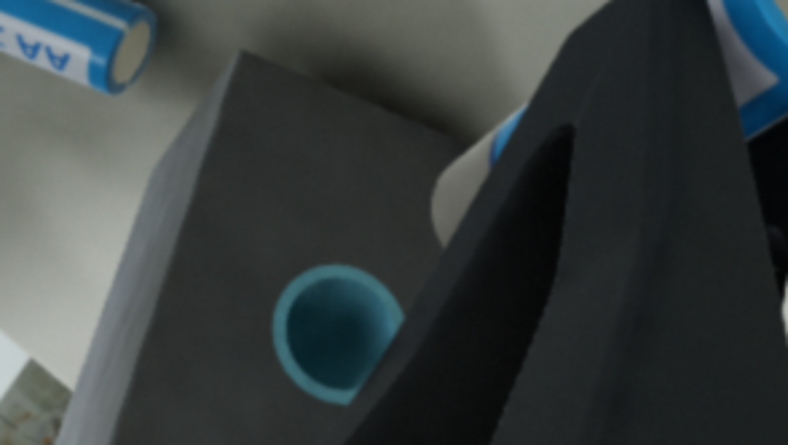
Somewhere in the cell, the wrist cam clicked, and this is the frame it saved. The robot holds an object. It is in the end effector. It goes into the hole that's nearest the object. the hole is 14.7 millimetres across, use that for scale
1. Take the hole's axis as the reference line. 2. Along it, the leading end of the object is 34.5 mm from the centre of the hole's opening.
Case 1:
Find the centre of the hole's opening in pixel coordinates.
(342, 332)
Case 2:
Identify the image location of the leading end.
(483, 224)
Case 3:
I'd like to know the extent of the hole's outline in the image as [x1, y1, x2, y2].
[286, 277, 395, 389]
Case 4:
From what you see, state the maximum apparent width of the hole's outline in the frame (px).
116 px
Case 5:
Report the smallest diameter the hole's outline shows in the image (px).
105 px
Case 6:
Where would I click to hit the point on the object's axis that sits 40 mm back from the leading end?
(727, 51)
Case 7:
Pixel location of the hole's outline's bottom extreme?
(335, 389)
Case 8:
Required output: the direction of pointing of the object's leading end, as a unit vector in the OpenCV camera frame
[-0.56, 0.41, 0.72]
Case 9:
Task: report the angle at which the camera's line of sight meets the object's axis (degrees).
37 degrees
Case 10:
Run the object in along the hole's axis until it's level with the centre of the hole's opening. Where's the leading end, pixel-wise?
(351, 319)
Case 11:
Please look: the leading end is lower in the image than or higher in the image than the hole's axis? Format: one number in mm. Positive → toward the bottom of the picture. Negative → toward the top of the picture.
-1.9
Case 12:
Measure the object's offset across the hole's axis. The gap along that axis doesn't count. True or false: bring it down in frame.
True
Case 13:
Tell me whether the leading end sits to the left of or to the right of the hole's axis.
right
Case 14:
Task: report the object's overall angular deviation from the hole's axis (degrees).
0 degrees
